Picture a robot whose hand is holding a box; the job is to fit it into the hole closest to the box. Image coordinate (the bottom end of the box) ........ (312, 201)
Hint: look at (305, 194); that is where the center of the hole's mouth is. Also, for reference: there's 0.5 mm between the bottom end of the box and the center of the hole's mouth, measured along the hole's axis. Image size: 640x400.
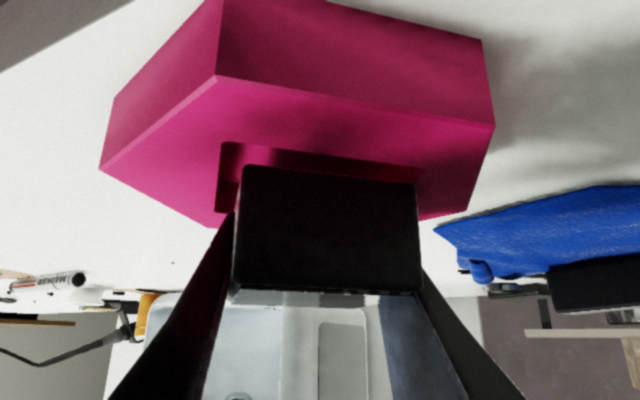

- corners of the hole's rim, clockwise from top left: (221, 140), (429, 169), (354, 225), (213, 212)
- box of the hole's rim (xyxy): [213, 140, 429, 225]
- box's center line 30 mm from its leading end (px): (310, 297)
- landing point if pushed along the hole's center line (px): (312, 200)
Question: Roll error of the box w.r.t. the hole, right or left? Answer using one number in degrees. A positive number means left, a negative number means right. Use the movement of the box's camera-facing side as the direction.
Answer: 1
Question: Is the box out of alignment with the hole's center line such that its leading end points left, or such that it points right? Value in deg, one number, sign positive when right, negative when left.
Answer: 0
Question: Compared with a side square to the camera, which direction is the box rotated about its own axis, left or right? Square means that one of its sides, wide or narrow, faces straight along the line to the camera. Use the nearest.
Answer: right
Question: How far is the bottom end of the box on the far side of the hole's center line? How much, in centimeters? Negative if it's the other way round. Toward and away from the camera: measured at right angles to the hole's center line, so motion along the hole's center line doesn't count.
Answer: 0.55
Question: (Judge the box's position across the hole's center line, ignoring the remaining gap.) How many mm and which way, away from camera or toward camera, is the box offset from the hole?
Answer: 5.5 mm away from the camera.
